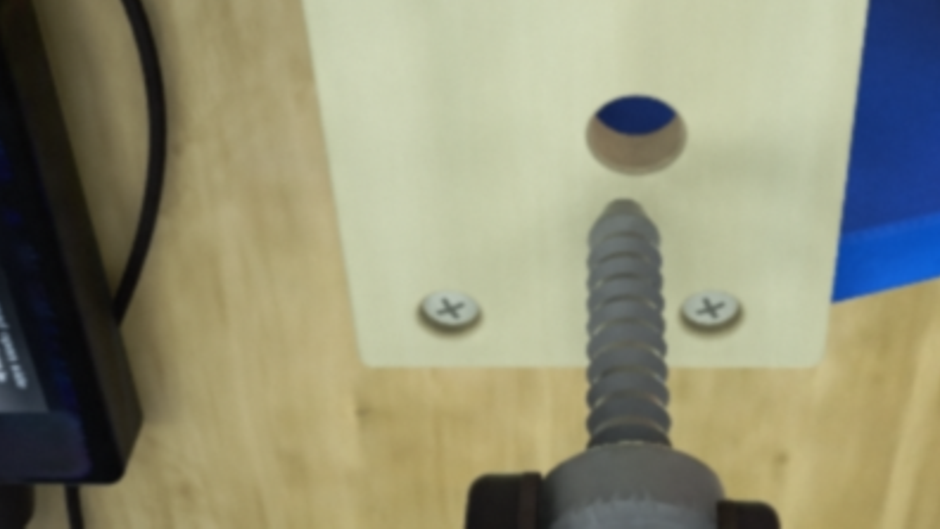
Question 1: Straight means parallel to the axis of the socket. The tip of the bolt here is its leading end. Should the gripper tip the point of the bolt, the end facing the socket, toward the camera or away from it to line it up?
Away from it
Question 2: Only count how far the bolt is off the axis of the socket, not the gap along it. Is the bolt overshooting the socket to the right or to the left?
left
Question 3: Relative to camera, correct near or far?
Near
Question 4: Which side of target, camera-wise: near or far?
Far.
